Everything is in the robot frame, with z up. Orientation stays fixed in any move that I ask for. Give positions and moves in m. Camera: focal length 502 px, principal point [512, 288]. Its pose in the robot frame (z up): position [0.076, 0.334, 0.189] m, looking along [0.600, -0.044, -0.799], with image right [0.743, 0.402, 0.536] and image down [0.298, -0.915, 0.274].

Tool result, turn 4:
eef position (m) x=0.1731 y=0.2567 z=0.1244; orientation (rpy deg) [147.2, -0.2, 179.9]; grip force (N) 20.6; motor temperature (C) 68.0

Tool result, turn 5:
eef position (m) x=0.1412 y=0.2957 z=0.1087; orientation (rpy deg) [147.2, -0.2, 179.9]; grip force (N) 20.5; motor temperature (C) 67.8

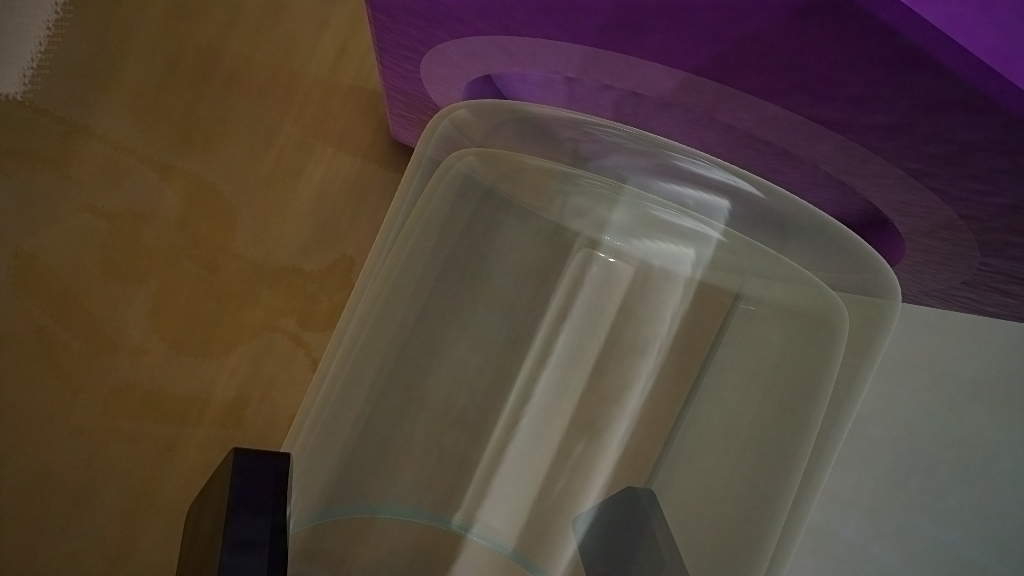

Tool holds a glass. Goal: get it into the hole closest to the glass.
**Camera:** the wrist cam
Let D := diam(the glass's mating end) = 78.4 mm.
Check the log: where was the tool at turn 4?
x=0.1731 y=0.2567 z=0.1244
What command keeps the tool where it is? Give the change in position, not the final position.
x=0.0000 y=0.0000 z=0.0000
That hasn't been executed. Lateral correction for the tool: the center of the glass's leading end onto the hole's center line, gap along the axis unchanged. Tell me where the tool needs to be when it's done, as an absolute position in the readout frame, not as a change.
x=0.1504 y=0.2957 z=0.1007
